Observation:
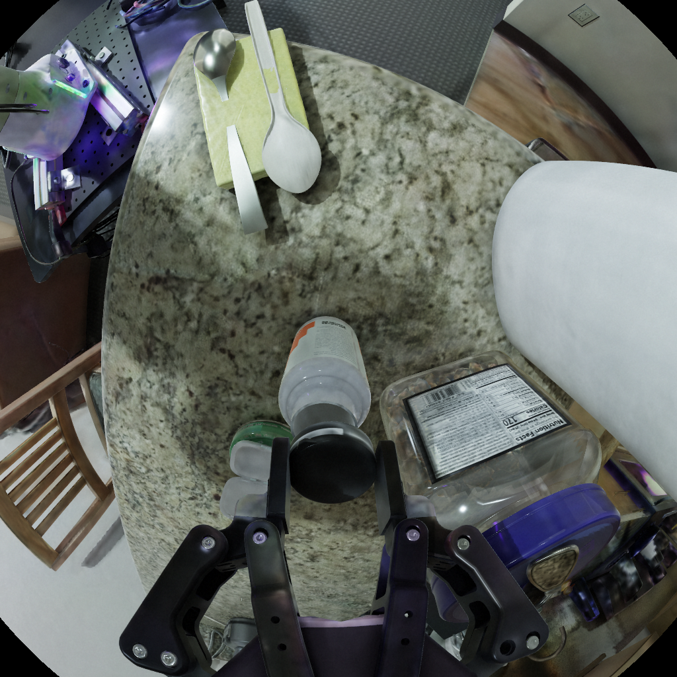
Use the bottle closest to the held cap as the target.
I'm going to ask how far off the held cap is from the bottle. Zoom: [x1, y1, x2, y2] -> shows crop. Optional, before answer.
[260, 360, 400, 500]
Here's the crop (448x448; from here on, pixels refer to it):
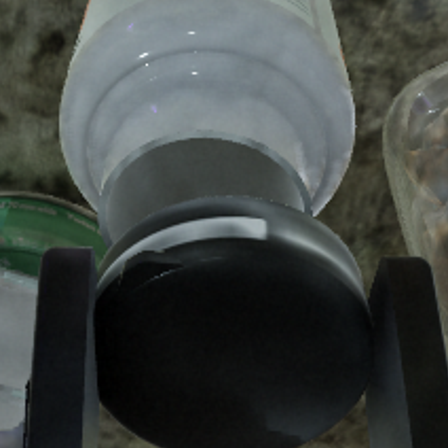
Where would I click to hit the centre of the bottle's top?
[204, 220]
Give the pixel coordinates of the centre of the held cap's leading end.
[228, 305]
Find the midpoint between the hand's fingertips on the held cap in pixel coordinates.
[229, 291]
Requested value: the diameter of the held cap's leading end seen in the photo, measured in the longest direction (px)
271 px
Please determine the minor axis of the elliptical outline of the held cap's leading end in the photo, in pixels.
206 px
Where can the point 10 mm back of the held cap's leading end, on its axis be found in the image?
[229, 350]
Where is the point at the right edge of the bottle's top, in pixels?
[313, 220]
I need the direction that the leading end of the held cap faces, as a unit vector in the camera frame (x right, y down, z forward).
[-0.04, -0.30, 0.95]
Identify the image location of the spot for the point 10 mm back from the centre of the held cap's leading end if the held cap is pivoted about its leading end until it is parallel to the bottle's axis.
[228, 353]
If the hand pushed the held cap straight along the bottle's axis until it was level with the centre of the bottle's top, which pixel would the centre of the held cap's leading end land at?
[227, 275]
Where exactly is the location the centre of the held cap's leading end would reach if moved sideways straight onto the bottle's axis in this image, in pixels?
[204, 250]
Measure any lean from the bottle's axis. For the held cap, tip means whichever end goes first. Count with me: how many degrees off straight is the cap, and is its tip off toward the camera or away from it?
3 degrees, away from the camera.
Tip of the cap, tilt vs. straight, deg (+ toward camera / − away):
-3°
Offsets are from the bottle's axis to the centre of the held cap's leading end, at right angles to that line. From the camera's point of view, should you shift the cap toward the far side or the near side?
The near side
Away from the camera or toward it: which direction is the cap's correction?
Toward the camera.
